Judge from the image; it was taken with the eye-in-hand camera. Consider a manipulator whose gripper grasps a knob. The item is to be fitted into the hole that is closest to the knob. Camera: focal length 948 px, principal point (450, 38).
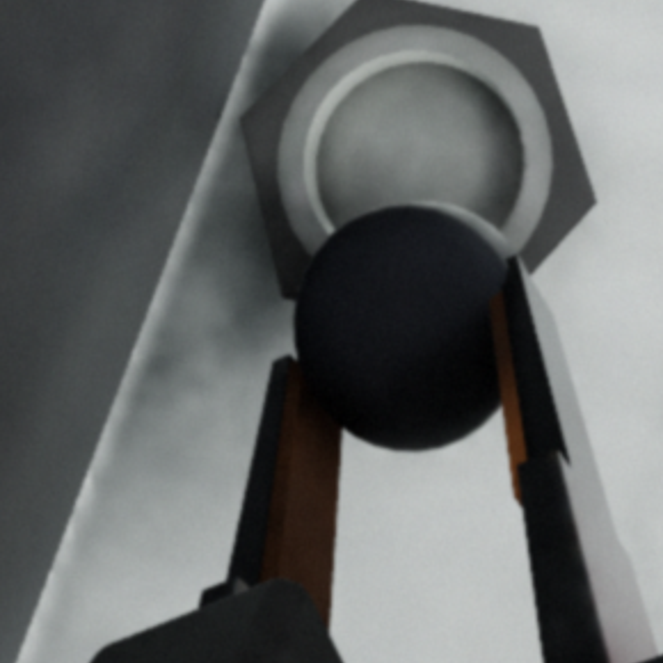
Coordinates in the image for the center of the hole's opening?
(413, 159)
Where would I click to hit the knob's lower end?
(428, 313)
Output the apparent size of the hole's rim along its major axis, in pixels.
225
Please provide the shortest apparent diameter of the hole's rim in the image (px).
218
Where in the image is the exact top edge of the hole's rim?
(414, 50)
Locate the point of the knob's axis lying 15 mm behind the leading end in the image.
(406, 325)
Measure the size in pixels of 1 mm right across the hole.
4.4
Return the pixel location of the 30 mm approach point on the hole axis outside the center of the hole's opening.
(394, 141)
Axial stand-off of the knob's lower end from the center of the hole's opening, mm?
Unclear from nearly end-on: roughly 2 to 25 mm. A side view would settle it.
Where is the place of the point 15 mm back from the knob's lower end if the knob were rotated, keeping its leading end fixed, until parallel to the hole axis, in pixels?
(419, 317)
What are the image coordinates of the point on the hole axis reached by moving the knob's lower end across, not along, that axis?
(403, 149)
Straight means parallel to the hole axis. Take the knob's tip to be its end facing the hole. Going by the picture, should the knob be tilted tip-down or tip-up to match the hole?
tip-down
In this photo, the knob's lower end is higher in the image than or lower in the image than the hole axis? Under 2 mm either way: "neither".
lower
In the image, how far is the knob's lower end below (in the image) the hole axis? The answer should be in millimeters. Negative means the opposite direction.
33
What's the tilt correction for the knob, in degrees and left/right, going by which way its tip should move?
9° left
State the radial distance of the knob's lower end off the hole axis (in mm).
33
